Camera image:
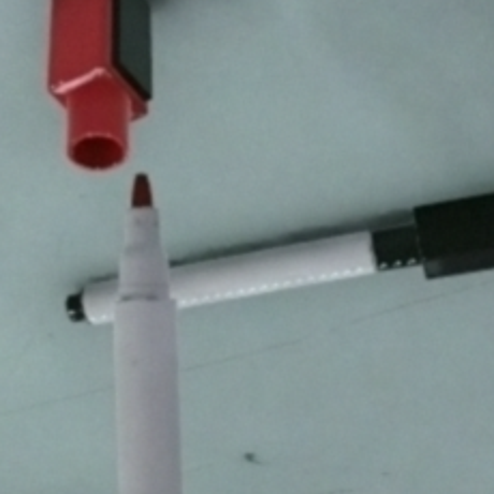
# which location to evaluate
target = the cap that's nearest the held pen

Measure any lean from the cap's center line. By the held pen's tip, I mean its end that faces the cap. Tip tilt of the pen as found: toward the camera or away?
As found, the tip is tilted 30.2° toward the camera.
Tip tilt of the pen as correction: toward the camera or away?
As correction, the tip should be tilted 30.2° away from the camera.
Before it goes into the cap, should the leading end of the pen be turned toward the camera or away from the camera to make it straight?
away
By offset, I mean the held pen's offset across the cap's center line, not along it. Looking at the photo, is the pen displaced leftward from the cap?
No
